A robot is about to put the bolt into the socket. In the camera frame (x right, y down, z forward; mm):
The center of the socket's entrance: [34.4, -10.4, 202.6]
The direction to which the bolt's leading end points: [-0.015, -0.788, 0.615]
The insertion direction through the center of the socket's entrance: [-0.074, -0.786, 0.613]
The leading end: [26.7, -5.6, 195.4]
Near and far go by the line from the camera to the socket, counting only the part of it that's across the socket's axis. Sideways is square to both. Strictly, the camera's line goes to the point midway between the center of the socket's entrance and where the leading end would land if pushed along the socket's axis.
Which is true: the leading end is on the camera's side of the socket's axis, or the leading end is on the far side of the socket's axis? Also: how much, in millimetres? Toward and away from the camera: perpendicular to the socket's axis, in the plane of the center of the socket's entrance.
5 mm to the camera's side
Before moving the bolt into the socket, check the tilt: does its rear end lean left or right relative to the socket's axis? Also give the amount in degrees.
3° left
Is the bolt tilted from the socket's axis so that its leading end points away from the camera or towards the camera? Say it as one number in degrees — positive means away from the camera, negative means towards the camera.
1
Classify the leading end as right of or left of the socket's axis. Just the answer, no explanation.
Left
